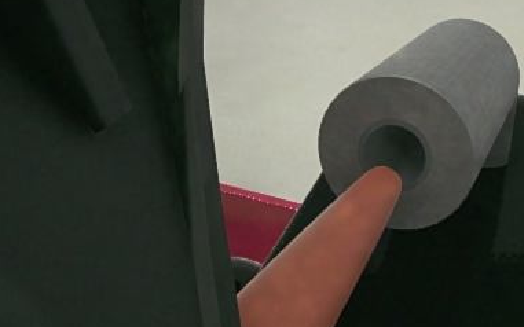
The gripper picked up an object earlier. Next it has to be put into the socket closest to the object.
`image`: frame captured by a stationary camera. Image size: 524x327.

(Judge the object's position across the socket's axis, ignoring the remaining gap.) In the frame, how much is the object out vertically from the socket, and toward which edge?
0.7 mm, toward the bottom edge
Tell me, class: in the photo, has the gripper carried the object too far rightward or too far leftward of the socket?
It has carried it too far rightward.
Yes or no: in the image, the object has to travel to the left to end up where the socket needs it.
Yes
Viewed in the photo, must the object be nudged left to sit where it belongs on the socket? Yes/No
Yes
